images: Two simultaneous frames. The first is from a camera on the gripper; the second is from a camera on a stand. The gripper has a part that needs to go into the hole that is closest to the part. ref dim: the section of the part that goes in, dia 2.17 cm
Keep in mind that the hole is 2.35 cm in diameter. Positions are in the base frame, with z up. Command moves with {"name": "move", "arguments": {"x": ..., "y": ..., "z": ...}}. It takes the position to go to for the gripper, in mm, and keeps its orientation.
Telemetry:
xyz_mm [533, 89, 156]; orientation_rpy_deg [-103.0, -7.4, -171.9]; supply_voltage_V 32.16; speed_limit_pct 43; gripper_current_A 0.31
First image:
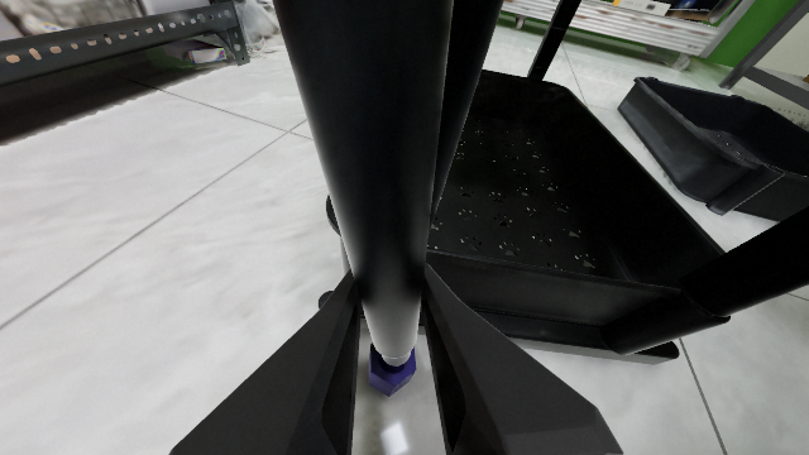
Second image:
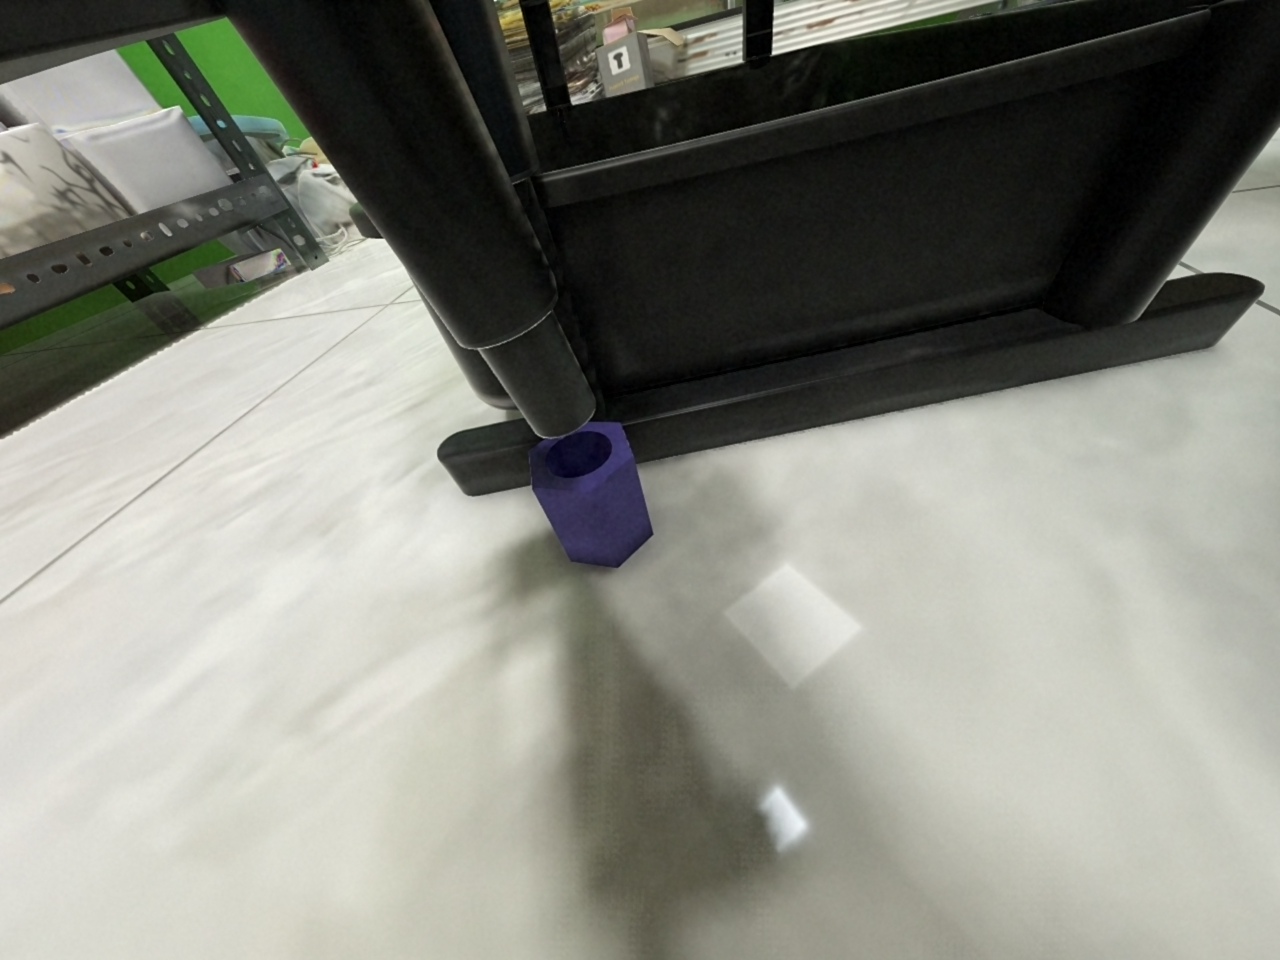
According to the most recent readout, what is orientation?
[-103.0, -7.4, -171.9]
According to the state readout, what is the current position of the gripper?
[533, 89, 156]
